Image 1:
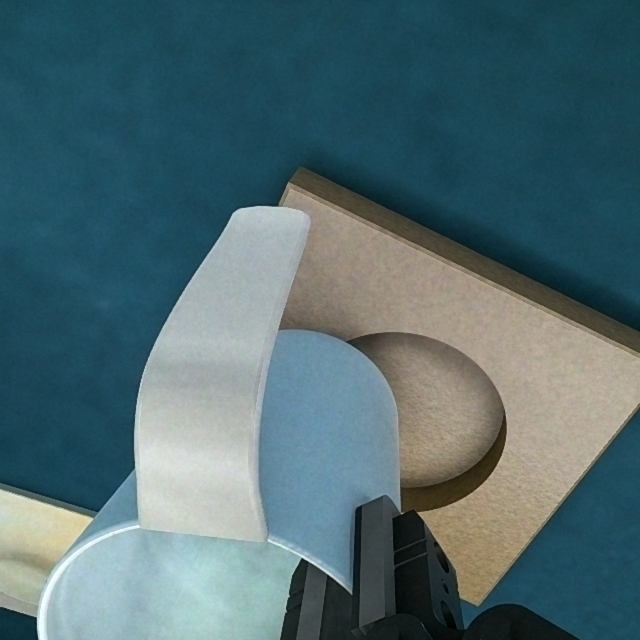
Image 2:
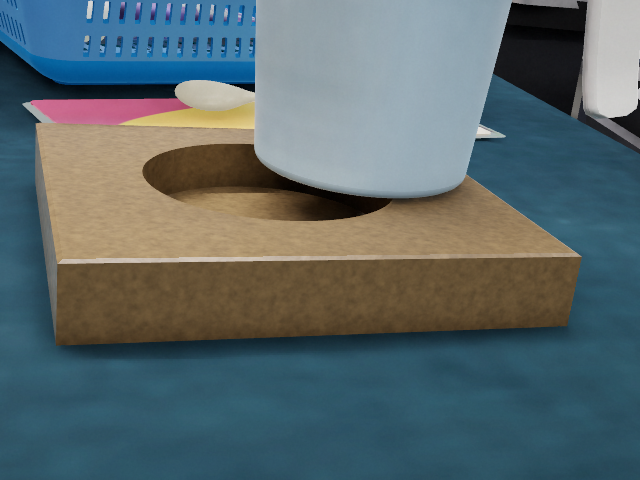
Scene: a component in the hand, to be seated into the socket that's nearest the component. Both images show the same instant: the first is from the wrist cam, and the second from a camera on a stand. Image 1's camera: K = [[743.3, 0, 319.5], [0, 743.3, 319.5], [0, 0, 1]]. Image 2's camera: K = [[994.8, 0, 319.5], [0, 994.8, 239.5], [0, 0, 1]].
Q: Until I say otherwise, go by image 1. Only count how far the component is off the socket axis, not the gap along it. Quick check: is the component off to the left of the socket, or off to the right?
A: It's off to the left.
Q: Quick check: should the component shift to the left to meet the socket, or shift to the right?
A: It should shift to the right.
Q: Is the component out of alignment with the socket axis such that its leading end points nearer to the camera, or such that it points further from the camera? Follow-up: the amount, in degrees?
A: further, 1 deg
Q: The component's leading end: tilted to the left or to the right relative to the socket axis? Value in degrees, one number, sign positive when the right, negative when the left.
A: 0
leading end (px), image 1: [303, 412]
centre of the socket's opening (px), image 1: [397, 427]
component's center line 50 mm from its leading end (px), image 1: [270, 508]
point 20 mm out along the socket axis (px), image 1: [392, 464]
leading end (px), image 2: [358, 165]
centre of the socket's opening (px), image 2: [269, 178]
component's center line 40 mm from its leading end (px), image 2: [377, 31]
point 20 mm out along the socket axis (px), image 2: [276, 108]
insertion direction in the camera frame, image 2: [-0.11, 0.93, 0.34]
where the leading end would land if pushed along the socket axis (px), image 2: [358, 169]
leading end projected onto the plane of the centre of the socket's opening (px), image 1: [304, 410]
